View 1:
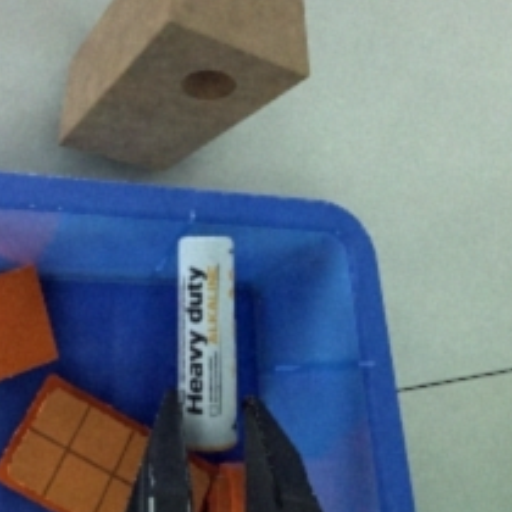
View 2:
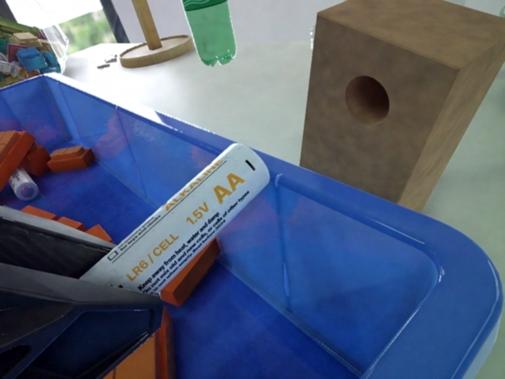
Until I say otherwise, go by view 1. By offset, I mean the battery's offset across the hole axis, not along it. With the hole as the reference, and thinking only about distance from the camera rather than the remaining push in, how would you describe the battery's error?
Closer to the camera than the target
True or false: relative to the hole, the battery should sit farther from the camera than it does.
True
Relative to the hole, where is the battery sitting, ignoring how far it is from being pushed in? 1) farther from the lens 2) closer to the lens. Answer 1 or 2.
2
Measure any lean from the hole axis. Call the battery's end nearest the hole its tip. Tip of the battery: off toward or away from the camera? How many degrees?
Toward, 11.0°
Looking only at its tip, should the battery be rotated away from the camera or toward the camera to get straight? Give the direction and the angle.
Away from the camera, 11.0°
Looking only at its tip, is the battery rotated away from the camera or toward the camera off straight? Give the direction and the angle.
Toward the camera, 11.0°
